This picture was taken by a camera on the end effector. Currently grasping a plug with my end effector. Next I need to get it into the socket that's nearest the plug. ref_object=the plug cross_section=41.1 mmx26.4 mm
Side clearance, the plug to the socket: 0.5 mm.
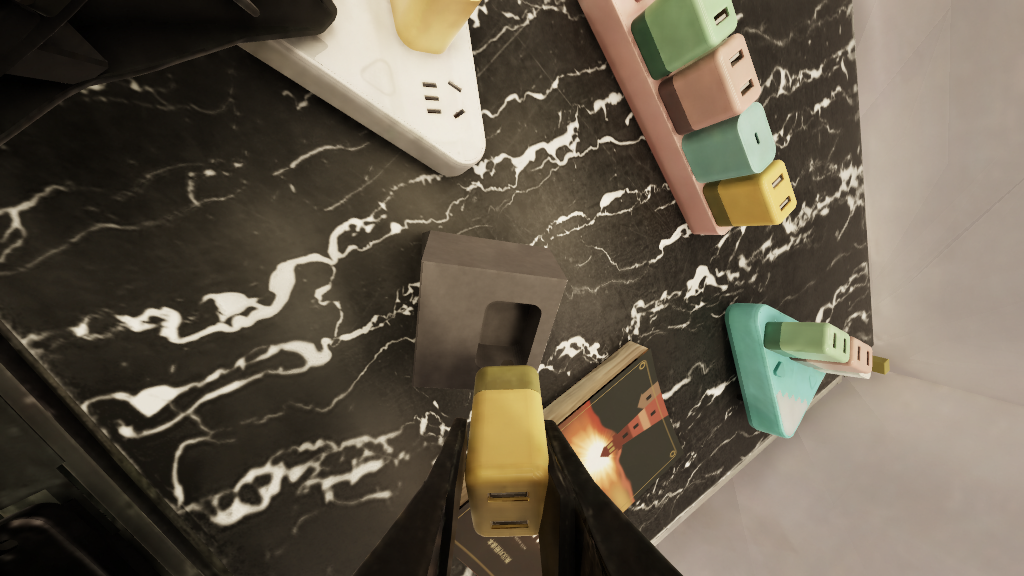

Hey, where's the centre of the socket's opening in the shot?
(507, 338)

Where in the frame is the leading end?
(507, 370)

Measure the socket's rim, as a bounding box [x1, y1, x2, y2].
[473, 299, 544, 371]

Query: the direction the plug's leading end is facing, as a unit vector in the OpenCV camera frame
[-0.02, -0.51, 0.86]

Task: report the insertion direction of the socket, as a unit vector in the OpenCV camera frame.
[-0.12, -0.49, 0.86]

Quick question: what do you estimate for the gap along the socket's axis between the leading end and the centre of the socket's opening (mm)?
8.4 mm

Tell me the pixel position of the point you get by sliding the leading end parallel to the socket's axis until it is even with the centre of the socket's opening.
(506, 358)

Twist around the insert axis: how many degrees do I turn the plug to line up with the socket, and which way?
13°, clockwise

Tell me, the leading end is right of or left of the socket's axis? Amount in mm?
Left, 2.3 mm

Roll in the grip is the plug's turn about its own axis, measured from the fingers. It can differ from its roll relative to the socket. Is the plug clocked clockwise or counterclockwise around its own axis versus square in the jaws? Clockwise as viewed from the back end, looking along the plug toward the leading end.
Counterclockwise

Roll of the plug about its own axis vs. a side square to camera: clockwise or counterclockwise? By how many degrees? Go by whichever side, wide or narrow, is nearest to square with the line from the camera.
Counterclockwise, 1°

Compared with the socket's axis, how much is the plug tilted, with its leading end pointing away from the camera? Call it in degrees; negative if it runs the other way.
0

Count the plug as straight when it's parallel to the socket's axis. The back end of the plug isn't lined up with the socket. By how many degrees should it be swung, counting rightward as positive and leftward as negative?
+6°

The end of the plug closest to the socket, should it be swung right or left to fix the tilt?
It should be swung left.

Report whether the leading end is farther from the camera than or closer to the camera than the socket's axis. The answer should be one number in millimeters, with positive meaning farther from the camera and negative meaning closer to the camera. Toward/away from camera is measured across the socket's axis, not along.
13.1
